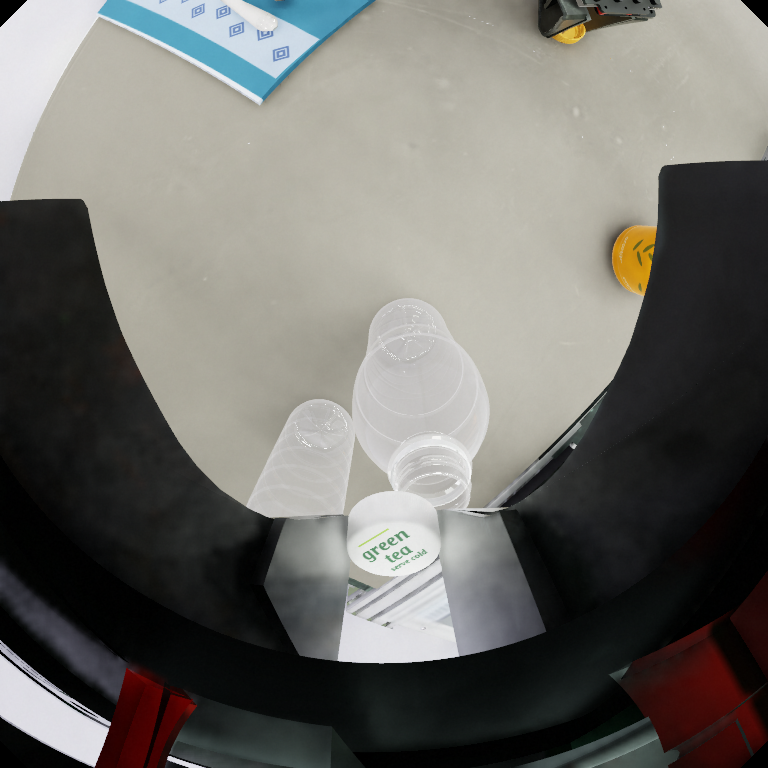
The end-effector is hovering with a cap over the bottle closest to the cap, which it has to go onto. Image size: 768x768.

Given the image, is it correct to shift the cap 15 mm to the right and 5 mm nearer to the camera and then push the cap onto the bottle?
Yes. It's already straight, so go ahead.
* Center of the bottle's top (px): (434, 500)
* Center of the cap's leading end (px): (393, 523)
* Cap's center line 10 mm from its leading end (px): (393, 545)
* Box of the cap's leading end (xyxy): [348, 490, 438, 551]
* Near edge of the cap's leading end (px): (388, 490)
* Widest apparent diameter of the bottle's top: 73 px
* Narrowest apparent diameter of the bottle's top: 52 px
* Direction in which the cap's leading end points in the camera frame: [-0.01, -0.42, 0.91]
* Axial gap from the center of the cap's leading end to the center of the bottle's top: 5 mm
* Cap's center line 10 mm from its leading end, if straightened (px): (393, 545)
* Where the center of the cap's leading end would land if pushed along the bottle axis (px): (393, 513)
